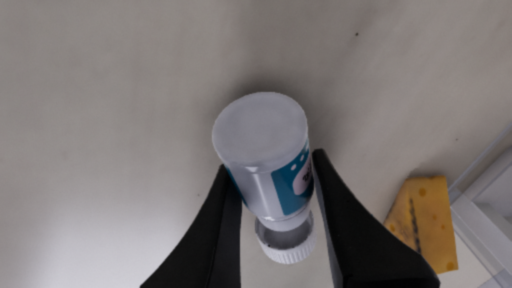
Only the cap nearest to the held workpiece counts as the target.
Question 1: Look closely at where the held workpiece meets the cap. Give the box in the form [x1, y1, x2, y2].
[170, 28, 430, 288]
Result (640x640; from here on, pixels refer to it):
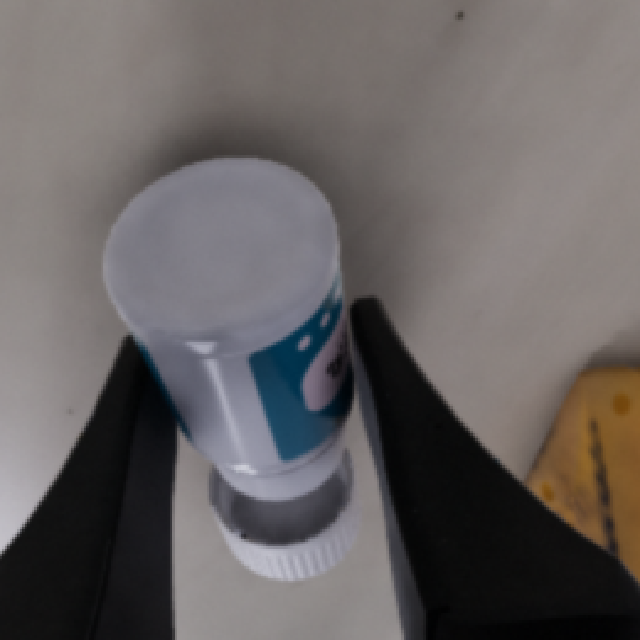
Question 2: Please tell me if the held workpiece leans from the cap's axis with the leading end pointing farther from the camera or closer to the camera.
farther
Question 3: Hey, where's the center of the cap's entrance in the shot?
[280, 476]
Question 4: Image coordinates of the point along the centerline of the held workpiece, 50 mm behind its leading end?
[235, 303]
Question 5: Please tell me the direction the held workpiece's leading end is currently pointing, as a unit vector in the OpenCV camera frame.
[0.21, 0.61, 0.76]
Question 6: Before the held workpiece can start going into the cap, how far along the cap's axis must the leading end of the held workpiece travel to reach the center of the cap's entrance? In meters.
0.017 m
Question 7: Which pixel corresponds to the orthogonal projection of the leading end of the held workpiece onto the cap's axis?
[267, 436]
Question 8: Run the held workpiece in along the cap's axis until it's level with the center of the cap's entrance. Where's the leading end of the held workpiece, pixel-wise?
[288, 474]
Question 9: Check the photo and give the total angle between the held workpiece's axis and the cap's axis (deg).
7.6°
